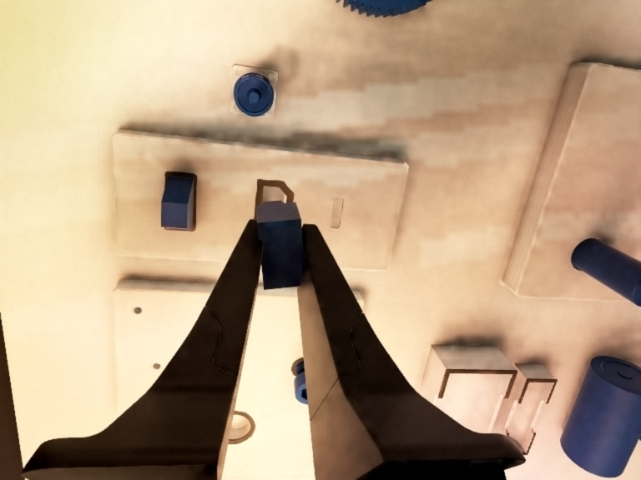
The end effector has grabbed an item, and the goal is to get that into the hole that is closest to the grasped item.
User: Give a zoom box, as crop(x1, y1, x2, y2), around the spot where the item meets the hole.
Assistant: crop(170, 110, 350, 290)
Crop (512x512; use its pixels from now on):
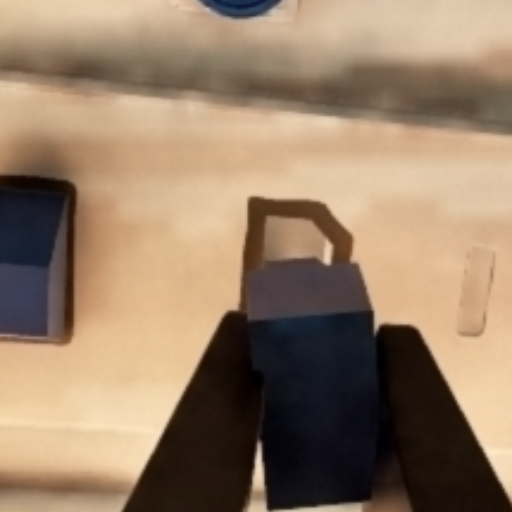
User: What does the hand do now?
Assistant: Shift the item 6 mm to the far side. Then guide it straight in.
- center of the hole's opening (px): (295, 279)
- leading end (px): (305, 324)
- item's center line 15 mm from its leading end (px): (312, 371)
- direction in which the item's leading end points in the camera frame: [-0.14, -0.37, 0.92]
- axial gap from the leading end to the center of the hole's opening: 34 mm
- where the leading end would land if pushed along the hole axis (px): (291, 243)
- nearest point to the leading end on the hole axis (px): (308, 367)
